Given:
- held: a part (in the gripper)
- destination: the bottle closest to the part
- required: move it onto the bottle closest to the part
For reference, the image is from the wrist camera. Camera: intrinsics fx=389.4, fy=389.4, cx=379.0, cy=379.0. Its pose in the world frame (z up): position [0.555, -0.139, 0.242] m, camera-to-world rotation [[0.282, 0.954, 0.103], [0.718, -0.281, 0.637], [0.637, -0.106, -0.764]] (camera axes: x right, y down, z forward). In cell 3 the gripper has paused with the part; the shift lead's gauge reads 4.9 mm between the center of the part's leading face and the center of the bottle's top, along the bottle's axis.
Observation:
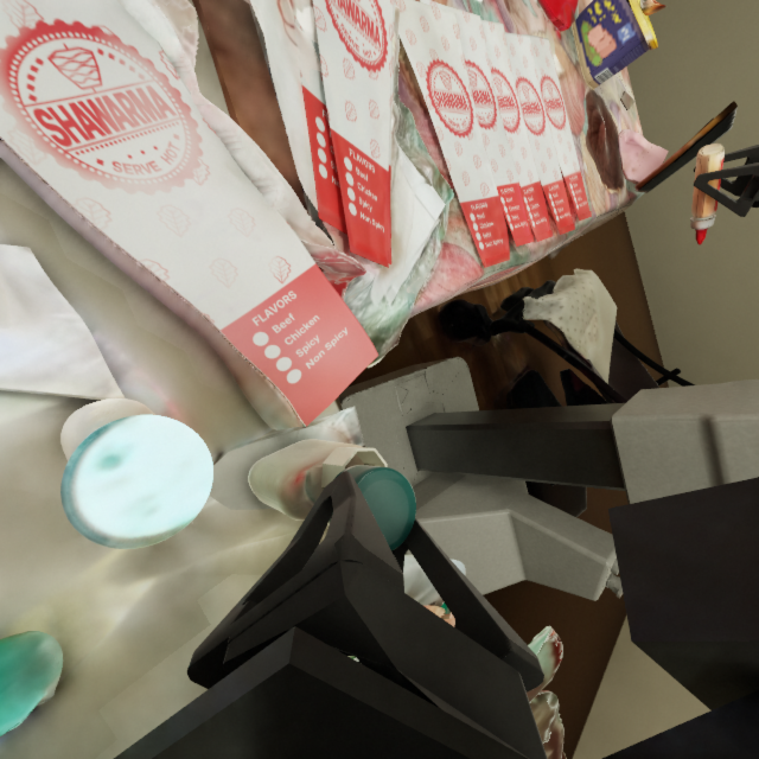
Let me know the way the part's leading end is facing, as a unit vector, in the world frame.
[0.07, 0.12, -0.99]
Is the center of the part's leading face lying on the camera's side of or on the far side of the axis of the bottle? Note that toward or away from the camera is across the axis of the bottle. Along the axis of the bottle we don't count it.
camera's side
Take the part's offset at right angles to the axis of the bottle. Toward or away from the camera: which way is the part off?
Toward the camera
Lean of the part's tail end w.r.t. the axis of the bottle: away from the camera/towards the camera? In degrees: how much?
8° towards
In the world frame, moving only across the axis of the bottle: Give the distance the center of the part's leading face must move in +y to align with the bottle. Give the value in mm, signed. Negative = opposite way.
10.9
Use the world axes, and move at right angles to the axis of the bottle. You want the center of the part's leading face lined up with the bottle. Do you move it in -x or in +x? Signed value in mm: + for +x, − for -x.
-7.8
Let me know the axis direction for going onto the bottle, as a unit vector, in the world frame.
[0.00, 0.00, -1.00]
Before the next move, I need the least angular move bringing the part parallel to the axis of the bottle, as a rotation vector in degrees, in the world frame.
[-7, 4, 0]
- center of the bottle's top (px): (365, 476)
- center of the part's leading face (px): (359, 503)
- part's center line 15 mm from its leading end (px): (375, 508)
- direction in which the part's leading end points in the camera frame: [-0.52, 0.14, 0.84]
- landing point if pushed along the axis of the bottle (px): (353, 502)
